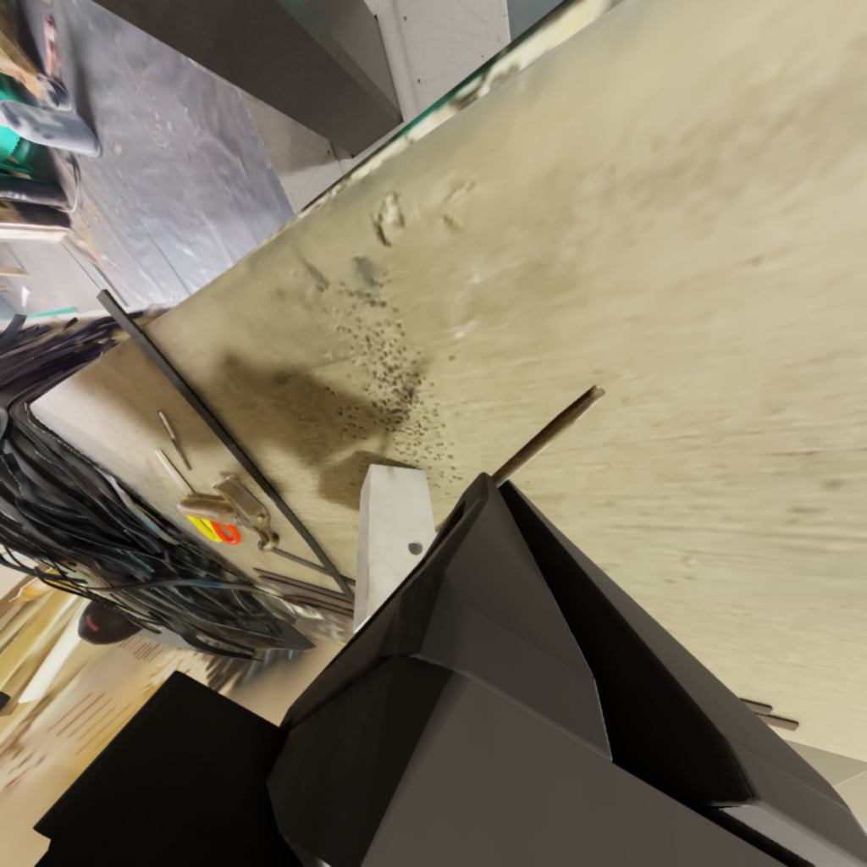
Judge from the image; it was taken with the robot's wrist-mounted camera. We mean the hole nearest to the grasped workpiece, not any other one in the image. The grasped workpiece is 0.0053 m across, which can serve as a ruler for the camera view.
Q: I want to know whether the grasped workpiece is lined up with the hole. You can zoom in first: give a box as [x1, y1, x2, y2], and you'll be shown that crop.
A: [380, 510, 480, 610]
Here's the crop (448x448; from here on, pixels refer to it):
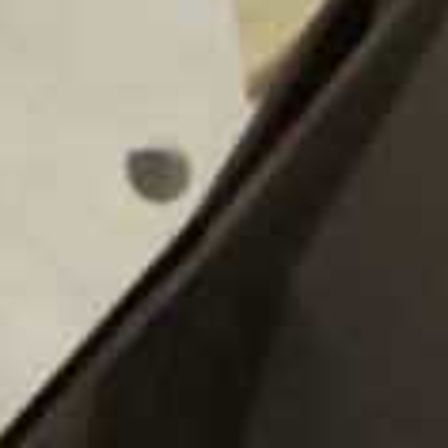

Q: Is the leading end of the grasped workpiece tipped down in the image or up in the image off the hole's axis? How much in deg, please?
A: Can't tell exactly from this view: probably between 12° up and 30° down. I'd look again from closer, or from another side.

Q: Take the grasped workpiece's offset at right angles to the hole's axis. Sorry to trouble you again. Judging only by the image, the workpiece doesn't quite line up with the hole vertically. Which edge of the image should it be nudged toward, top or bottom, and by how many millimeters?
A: Top, 4 mm

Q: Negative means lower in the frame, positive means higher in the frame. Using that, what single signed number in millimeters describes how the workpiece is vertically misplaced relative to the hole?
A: -4 mm

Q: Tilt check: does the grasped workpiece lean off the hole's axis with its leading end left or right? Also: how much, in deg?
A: Can't tell exactly from this view: somewhere between 20° left and 22° right. I'd look again from closer, or from another side.
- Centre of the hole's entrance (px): (158, 167)
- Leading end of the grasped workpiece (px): (262, 94)
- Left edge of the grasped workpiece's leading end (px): (241, 89)
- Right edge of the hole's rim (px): (190, 173)
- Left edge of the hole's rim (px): (125, 162)
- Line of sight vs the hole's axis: 29°
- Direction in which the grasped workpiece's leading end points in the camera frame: [-0.42, 0.63, 0.65]

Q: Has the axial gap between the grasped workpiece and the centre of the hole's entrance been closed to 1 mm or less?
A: No
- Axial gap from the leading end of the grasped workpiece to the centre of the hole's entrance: 32 mm
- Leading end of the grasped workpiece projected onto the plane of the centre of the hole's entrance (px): (167, 202)
